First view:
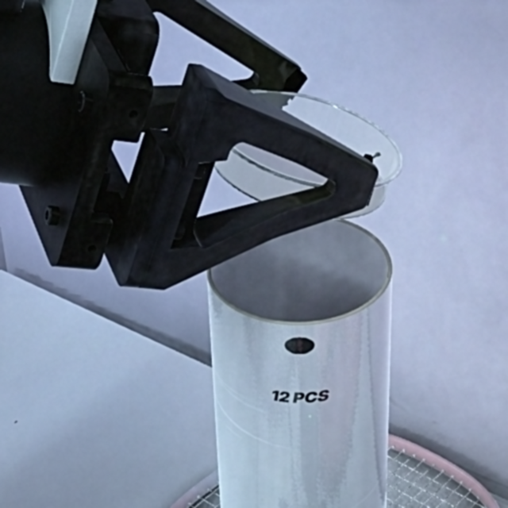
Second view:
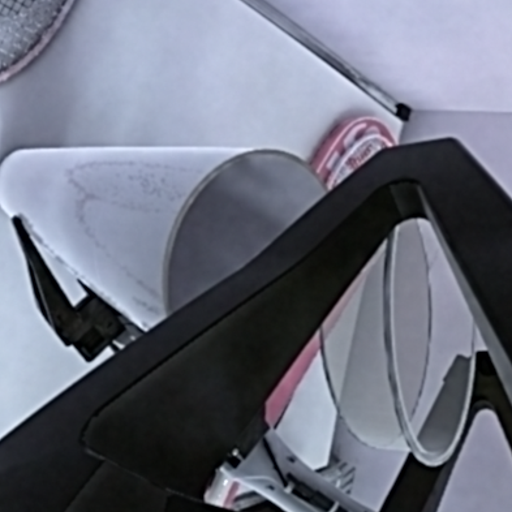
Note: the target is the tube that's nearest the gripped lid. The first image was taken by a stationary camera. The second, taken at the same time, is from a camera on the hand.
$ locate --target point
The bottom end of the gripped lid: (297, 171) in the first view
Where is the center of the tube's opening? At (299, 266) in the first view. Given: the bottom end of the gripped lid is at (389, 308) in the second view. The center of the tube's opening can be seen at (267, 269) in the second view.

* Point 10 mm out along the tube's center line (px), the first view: (298, 242)
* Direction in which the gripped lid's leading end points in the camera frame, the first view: [-0.24, 0.83, 0.49]
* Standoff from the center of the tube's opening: 40 mm
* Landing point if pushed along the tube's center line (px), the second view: (268, 272)
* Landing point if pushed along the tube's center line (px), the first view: (299, 267)
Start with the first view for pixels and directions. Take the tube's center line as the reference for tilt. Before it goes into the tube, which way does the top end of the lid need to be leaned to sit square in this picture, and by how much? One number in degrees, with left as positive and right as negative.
16°
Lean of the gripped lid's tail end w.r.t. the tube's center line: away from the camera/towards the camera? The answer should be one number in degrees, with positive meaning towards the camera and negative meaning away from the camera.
-6
